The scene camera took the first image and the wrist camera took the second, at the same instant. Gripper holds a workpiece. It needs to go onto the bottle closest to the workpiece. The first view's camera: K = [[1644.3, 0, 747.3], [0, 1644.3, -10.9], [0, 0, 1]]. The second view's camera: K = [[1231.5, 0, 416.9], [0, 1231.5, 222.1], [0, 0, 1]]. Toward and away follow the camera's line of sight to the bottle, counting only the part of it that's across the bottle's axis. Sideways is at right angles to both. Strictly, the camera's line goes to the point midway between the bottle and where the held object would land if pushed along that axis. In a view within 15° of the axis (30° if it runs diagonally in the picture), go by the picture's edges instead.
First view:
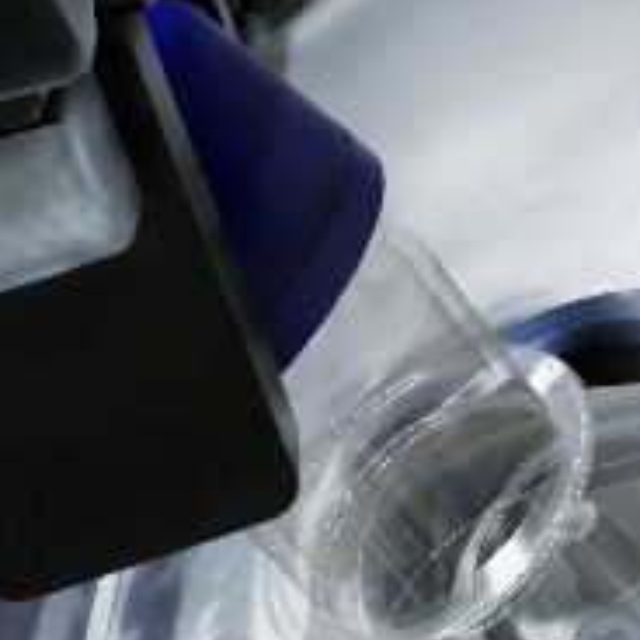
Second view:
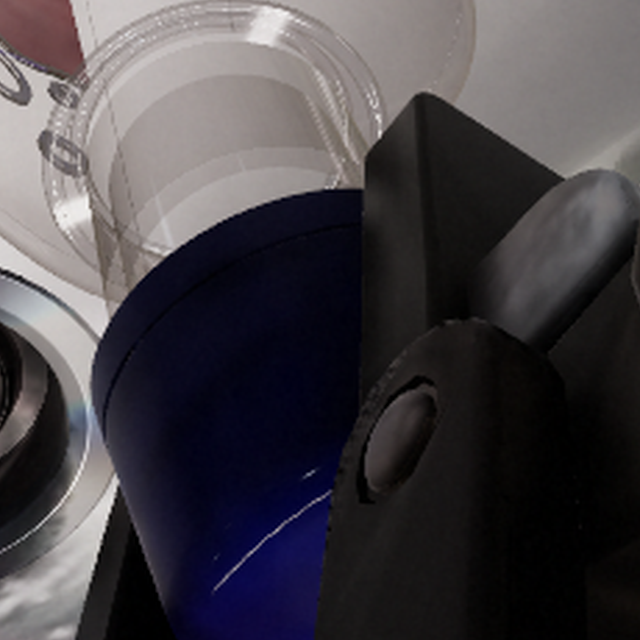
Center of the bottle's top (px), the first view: [295, 339]
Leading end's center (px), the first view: [244, 305]
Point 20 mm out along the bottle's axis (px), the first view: [148, 166]
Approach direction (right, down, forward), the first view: [0.41, 0.75, 0.52]
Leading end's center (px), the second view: [288, 338]
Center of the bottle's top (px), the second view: [267, 286]
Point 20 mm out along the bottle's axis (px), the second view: [327, 451]
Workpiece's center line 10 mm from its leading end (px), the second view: [336, 436]
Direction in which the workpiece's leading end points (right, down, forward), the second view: [-0.42, -0.65, 0.63]
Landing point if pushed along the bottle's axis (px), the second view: [277, 307]
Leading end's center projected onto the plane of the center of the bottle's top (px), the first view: [275, 340]
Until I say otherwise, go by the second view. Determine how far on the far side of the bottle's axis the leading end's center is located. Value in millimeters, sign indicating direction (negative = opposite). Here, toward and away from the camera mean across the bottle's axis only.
2
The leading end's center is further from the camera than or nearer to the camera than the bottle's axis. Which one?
Further
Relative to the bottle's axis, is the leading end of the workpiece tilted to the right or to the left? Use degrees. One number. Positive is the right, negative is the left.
-5
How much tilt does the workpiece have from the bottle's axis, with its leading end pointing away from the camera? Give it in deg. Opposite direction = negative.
-14
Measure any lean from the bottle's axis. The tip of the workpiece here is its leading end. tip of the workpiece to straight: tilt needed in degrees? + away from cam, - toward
+14°
